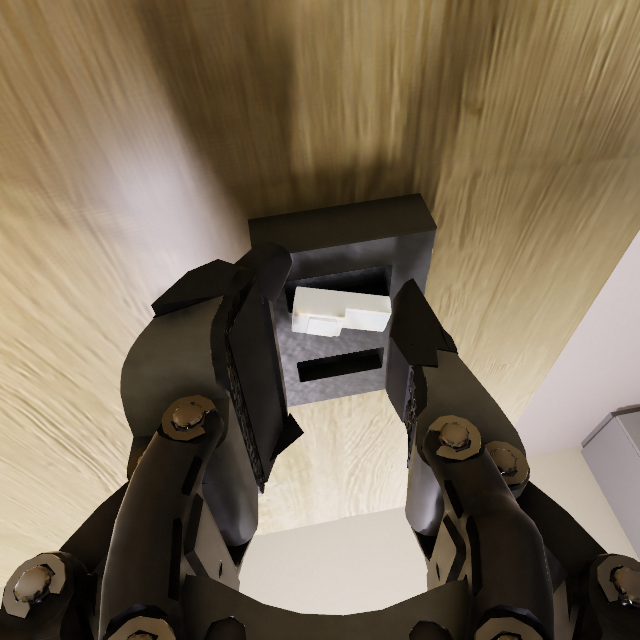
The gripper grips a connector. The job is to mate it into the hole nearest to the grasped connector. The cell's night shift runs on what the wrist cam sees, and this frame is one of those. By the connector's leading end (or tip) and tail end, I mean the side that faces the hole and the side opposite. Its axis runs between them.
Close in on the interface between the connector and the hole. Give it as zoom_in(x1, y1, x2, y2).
zoom_in(240, 190, 440, 390)
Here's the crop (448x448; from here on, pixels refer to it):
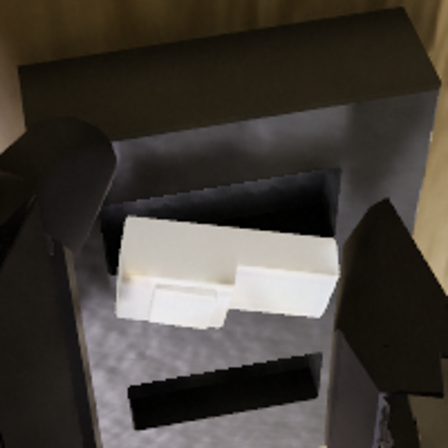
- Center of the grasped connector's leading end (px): (225, 248)
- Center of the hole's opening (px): (221, 222)
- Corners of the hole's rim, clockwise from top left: (97, 206), (342, 166), (334, 237), (108, 276)
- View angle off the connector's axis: 50°
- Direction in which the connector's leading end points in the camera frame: [0.01, -0.79, 0.61]
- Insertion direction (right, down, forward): [-0.18, -0.77, 0.61]
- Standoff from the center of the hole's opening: 3.7 mm
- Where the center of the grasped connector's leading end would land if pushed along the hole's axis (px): (219, 226)
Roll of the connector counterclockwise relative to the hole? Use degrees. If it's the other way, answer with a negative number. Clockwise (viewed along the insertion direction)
-11
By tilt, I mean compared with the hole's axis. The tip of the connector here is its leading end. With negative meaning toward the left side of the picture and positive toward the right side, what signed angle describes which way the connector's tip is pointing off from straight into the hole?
+11°
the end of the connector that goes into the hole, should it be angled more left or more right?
left
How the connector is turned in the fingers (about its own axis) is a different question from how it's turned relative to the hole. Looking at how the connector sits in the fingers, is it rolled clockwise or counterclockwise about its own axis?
Clockwise
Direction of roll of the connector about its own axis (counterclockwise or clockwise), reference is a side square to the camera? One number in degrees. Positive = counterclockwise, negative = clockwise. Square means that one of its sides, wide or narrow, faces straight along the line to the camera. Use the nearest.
-11
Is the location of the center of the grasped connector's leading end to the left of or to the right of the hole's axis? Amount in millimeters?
Left, 0.4 mm
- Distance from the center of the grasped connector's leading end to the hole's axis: 0.7 mm
